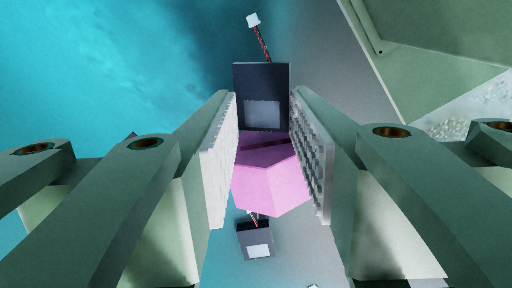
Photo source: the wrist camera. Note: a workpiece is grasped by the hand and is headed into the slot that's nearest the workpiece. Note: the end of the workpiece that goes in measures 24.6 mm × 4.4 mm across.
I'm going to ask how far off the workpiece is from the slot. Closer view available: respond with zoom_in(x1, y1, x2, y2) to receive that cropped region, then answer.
zoom_in(140, 0, 370, 230)
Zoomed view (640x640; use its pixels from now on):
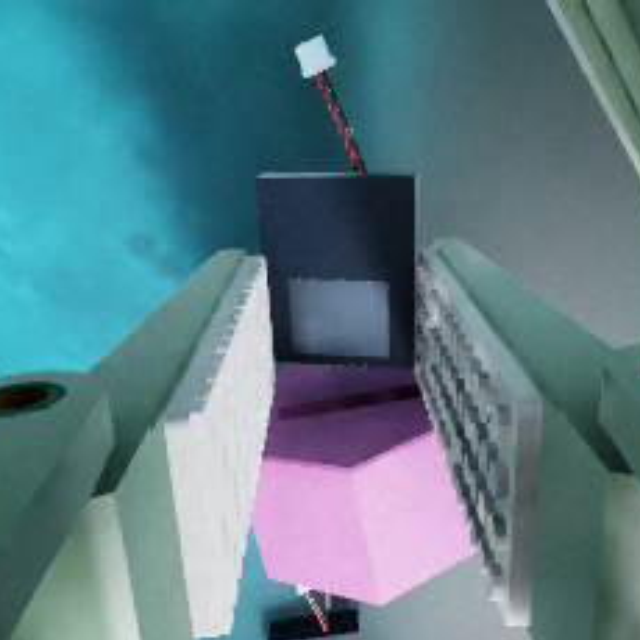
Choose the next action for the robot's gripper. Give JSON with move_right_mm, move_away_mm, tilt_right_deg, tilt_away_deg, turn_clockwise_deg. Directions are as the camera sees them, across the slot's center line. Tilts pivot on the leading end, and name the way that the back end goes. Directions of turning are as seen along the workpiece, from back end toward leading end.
{"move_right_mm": -0.6, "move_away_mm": -0.2, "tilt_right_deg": -9, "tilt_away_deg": 0, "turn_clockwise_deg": -14}
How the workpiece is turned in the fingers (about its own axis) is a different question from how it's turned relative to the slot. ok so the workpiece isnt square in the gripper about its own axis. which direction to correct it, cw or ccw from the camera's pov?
ccw
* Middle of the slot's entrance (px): (348, 402)
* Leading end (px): (343, 360)
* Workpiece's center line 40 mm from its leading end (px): (333, 106)
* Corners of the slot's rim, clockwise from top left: (277, 407), (421, 382), (424, 396), (275, 422)
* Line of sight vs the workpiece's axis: 68°
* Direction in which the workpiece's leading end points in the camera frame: [0.05, 0.90, 0.43]
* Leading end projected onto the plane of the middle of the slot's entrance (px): (352, 401)
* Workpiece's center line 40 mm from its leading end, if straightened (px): (293, 112)
